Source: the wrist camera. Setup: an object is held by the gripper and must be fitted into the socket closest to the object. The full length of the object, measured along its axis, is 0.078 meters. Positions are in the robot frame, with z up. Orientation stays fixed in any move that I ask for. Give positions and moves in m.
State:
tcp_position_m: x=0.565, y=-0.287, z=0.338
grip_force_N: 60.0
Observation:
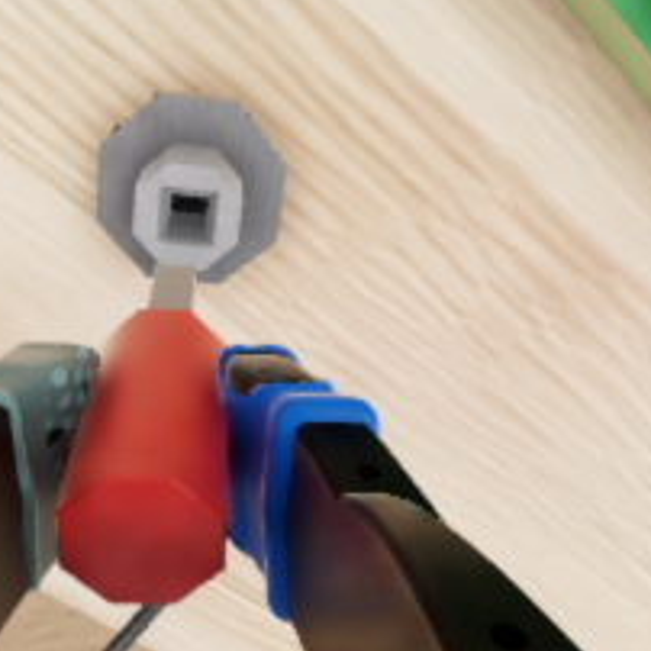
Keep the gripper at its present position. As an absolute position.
x=0.565, y=-0.287, z=0.338
